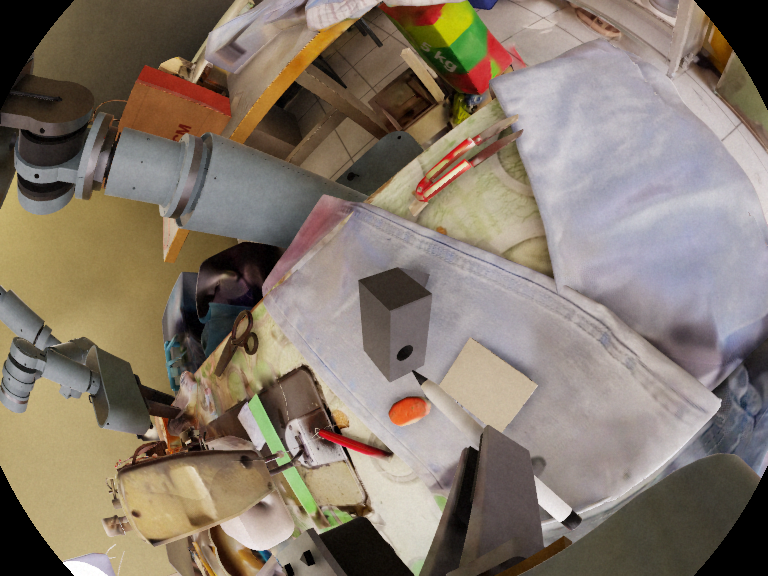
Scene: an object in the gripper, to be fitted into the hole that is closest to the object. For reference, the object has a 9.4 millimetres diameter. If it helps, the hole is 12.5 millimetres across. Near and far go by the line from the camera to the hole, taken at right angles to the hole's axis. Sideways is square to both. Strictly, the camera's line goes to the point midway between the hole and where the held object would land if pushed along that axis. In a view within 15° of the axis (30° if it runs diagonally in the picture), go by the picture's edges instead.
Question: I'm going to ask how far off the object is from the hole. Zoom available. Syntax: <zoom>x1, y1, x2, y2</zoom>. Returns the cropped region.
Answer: <zoom>360, 320, 460, 420</zoom>
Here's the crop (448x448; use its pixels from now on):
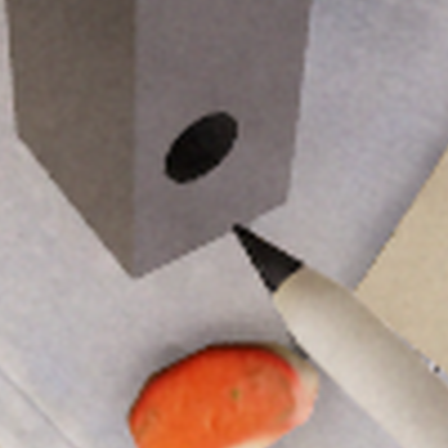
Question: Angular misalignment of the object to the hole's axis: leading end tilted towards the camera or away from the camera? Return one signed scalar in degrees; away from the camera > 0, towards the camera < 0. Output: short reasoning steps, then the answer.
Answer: Leading end at [232, 223]
30 mm back along its center line: [386, 377]
If it were straight, that would be at [373, 376]
The difference has a component of 13.2 px away from the camera
At about 2.73 px/mm, that's 13.2 / 2.73 = 4.8 mm
Its back end leans asin(4.8 / 30) = 9° that way, so its leading end points towards the camera
Answer: -9
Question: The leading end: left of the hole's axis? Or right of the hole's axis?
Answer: Left
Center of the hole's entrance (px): [201, 148]
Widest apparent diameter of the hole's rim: 91 px
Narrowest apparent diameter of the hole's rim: 49 px
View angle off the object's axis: 70°
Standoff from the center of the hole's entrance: 12.7 mm
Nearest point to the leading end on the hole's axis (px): [254, 205]
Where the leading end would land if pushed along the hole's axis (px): [180, 165]
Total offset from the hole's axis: 3.9 mm
